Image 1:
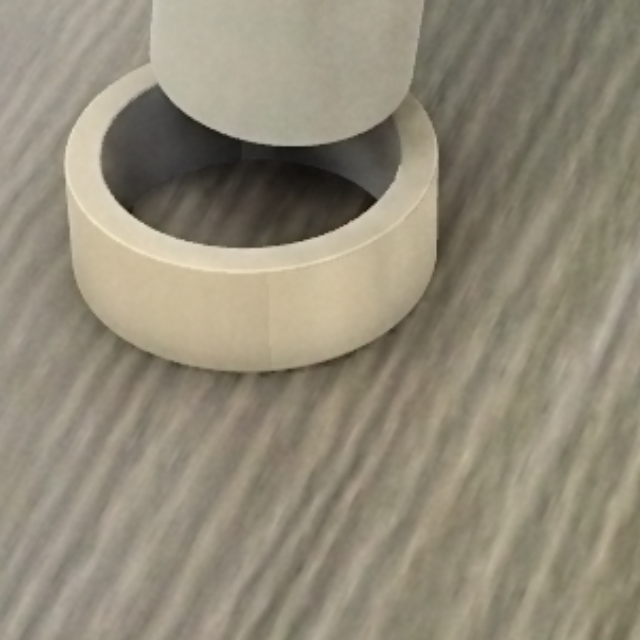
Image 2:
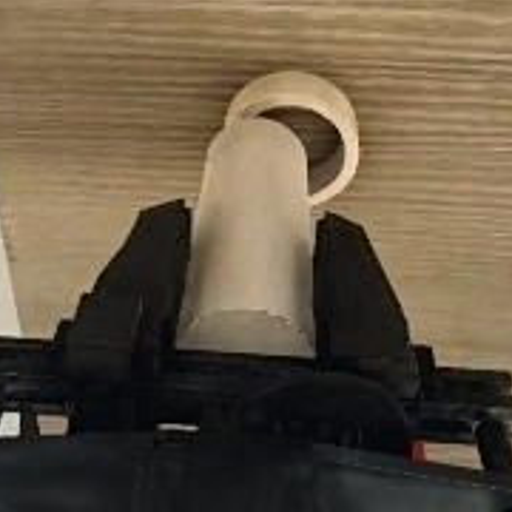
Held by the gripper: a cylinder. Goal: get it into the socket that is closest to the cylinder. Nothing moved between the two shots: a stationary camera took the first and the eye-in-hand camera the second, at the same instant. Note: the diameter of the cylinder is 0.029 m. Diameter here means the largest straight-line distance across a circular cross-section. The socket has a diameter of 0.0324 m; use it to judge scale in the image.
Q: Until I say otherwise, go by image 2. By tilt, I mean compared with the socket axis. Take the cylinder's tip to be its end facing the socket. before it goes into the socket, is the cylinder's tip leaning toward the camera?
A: no
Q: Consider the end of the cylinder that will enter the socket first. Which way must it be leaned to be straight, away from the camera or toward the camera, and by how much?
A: Toward the camera, 7°
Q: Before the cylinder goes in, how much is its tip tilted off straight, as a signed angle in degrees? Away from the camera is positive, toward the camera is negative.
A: +7°
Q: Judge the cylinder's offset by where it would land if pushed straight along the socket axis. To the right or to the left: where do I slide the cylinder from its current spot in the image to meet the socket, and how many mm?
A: To the right, 10 mm
